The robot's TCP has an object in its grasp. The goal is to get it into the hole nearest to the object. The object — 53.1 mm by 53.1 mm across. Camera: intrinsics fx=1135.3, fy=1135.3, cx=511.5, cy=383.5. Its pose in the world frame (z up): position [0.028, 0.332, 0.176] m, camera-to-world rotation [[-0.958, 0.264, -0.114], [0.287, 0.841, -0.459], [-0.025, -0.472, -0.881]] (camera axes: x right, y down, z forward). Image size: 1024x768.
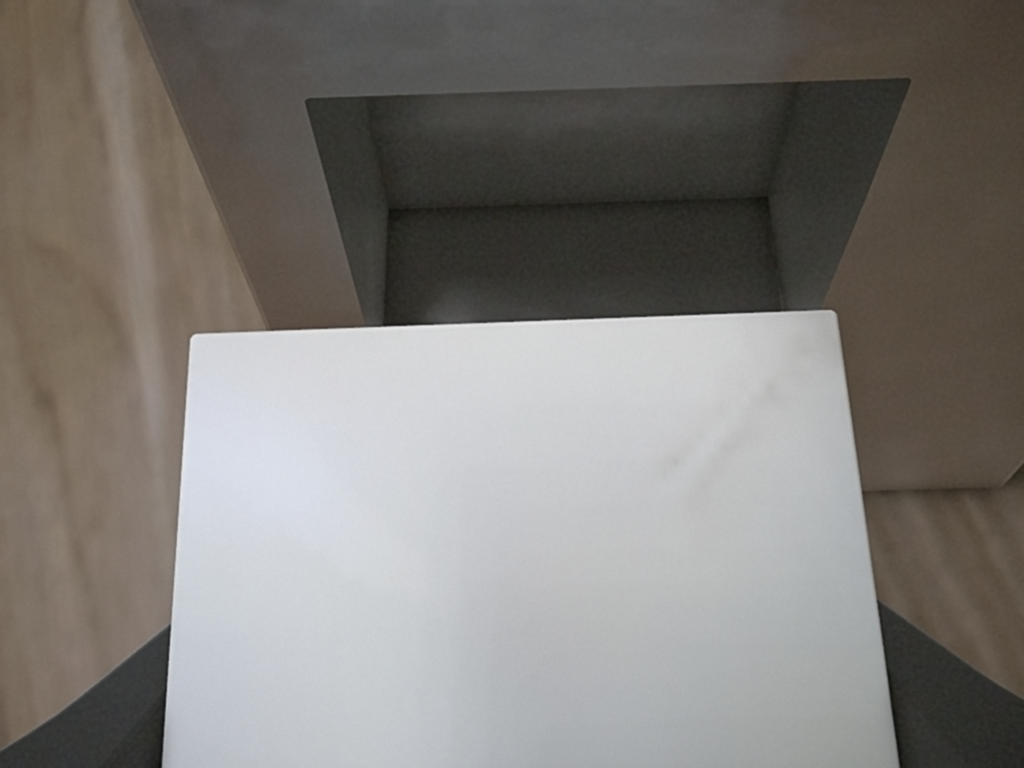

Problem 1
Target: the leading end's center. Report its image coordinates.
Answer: (517, 418)

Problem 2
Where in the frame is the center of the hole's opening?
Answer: (596, 261)

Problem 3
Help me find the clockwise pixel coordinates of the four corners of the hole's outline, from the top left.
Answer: (303, 98), (914, 77), (795, 372), (381, 385)

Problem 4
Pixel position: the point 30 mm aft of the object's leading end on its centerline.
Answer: (528, 720)

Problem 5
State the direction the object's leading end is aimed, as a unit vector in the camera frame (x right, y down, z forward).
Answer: [-0.03, -0.94, 0.33]

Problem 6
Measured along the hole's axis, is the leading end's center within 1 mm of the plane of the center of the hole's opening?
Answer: no

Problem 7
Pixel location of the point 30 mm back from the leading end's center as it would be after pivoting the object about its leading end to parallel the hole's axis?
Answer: (524, 713)

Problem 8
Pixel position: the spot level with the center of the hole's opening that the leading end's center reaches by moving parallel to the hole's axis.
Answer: (513, 263)

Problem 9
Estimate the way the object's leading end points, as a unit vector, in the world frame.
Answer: [-0.26, -0.95, 0.15]

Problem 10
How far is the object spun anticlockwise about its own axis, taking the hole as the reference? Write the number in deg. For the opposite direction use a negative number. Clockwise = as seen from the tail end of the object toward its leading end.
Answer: -0.2

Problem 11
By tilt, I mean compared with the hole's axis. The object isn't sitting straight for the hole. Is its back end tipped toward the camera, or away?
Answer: Away

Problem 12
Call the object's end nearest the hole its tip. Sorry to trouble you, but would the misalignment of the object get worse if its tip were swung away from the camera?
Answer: No

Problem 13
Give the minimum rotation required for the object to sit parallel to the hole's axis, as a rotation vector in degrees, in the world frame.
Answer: [8, -2, -1]

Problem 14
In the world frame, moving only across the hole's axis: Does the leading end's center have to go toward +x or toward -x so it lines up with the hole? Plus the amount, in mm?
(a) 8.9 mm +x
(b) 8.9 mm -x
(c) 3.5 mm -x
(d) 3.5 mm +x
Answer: b

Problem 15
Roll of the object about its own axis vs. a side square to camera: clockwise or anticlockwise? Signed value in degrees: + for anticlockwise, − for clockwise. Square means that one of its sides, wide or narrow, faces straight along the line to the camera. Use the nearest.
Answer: 0.2
